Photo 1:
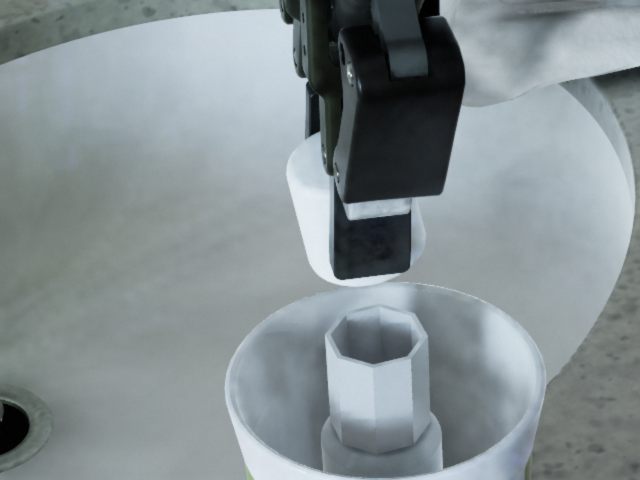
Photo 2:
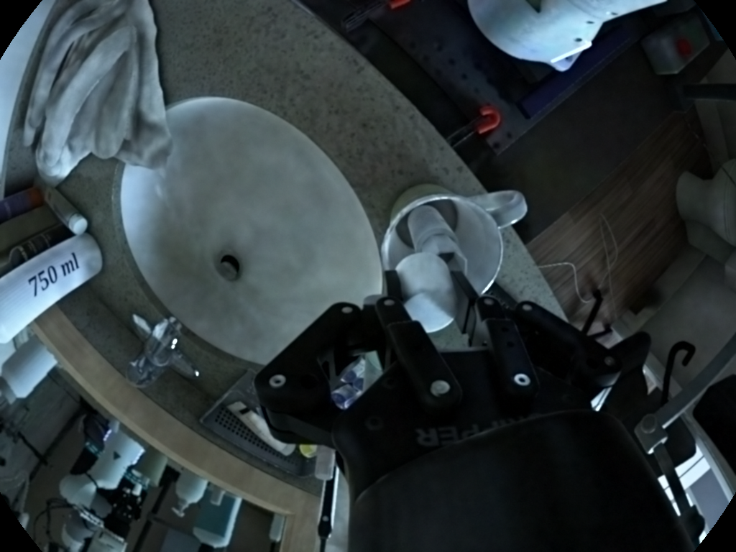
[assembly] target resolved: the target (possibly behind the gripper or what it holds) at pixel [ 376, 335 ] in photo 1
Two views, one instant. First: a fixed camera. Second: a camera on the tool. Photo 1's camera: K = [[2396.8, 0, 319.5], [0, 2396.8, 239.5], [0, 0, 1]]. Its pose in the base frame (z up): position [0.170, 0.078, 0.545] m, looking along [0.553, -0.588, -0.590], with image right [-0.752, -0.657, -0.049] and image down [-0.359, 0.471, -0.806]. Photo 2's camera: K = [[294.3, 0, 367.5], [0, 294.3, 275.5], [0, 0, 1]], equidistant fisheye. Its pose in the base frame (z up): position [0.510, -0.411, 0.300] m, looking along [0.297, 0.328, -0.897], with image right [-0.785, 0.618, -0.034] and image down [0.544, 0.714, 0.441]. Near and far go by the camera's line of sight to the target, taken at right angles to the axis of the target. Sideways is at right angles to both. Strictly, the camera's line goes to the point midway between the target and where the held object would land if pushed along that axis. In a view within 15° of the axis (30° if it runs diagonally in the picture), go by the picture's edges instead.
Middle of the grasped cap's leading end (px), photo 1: (368, 250)
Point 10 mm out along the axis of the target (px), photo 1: (375, 307)
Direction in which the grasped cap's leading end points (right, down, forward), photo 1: [0.21, 0.76, 0.61]
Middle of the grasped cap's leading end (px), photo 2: (421, 274)
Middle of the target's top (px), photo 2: (447, 268)
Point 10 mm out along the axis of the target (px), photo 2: (451, 275)
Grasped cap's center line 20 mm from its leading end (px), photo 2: (425, 295)
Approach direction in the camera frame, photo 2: [0.03, -0.44, 0.90]
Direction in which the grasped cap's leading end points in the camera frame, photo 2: [0.02, -0.58, 0.81]
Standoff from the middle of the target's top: 14.6 mm
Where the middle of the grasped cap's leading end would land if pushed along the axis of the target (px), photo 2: (418, 265)
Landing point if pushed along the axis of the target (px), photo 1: (369, 290)

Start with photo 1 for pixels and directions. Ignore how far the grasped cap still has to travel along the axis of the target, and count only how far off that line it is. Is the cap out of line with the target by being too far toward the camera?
No

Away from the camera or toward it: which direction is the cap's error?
Away from the camera.

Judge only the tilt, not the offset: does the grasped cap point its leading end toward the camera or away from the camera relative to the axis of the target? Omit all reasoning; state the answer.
Away

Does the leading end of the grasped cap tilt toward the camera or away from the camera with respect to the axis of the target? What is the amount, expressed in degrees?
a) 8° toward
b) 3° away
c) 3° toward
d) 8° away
b

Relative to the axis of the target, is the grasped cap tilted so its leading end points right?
Yes

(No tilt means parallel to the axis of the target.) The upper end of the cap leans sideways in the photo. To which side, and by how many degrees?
Left, 9°
